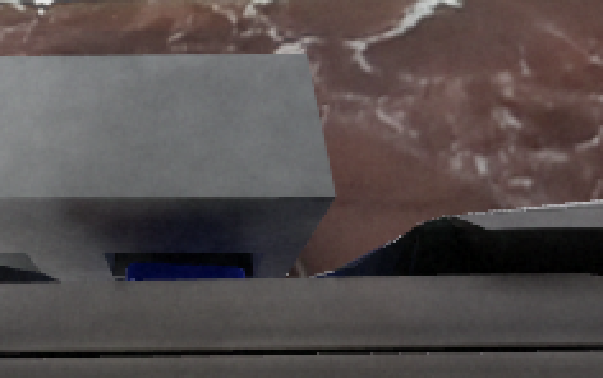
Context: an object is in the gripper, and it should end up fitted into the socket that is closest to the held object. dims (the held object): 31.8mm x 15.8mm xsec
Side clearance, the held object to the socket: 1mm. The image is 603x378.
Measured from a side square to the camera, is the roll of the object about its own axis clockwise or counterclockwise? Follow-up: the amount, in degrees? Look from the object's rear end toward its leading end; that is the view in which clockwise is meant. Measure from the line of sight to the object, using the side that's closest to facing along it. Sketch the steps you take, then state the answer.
Across its leading end, its midline runs from [126, 267] to [241, 273]
Square to the camera, that would run from [126, 270] to [243, 270]
So it's rolled about 10° clockwise
Answer: clockwise, 10°

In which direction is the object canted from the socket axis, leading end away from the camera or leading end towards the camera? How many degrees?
0°

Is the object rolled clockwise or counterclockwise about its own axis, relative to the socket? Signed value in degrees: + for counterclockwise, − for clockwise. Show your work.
Across its leading end, its midline runs from [126, 267] to [241, 273]
Matched to the socket, that would run from [126, 270] to [243, 270]
So it's rolled about 9° clockwise
Answer: -9
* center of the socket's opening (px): [183, 265]
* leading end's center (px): [184, 270]
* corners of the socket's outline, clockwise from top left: [103, 252], [264, 252], [253, 276], [113, 276]
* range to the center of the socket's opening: 11.4 cm

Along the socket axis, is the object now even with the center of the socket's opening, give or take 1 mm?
yes
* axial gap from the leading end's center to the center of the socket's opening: 0.6 mm
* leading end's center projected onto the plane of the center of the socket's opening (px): [184, 267]
